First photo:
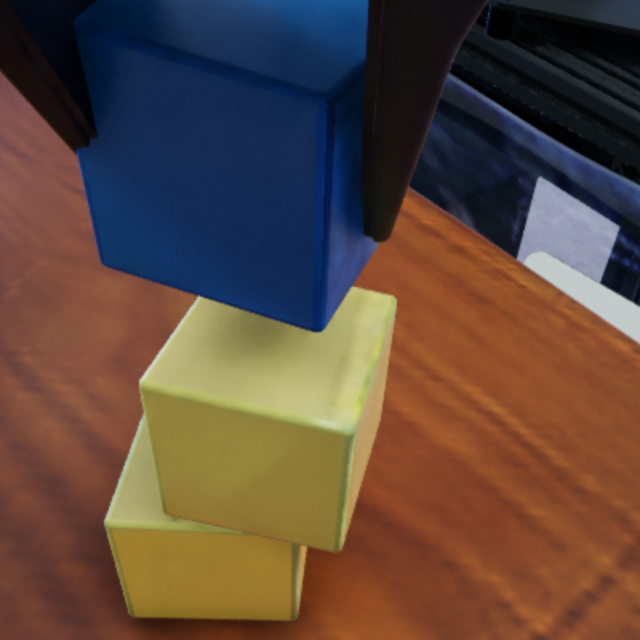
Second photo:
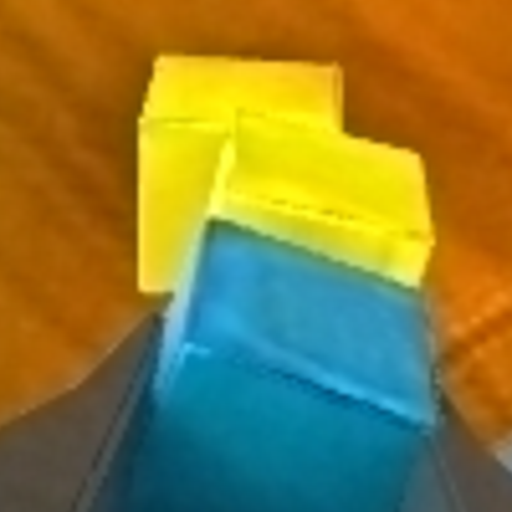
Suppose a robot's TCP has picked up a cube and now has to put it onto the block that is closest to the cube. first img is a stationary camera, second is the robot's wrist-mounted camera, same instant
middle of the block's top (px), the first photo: (280, 335)
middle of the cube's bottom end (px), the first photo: (264, 239)
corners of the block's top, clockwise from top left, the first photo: (219, 254), (399, 293), (355, 432), (132, 386)
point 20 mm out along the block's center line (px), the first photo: (280, 215)
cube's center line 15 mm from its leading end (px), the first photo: (261, 135)
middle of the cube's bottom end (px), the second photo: (276, 349)
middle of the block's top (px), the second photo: (297, 317)
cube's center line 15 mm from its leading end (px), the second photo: (271, 417)
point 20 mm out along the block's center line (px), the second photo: (293, 397)
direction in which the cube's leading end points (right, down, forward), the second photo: [0.07, -0.54, 0.84]
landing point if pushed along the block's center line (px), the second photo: (280, 296)
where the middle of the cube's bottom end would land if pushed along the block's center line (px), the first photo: (266, 320)
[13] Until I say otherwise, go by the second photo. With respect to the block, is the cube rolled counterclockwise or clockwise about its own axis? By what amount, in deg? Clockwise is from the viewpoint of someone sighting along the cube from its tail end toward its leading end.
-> 8° clockwise
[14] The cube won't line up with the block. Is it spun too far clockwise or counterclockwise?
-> It's spun 8° too far clockwise.
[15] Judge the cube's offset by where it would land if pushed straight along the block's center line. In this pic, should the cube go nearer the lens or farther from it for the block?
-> Farther
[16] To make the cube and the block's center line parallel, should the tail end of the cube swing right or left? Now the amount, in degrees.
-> 0°
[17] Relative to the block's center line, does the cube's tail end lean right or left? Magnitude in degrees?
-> 0°
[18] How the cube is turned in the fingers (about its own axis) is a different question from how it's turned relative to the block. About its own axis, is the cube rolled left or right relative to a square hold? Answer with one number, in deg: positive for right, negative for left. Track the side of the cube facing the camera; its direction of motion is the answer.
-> 12
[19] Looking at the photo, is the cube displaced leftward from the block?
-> Yes
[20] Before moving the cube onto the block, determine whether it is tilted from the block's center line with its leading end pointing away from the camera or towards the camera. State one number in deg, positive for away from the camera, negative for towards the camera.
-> -1
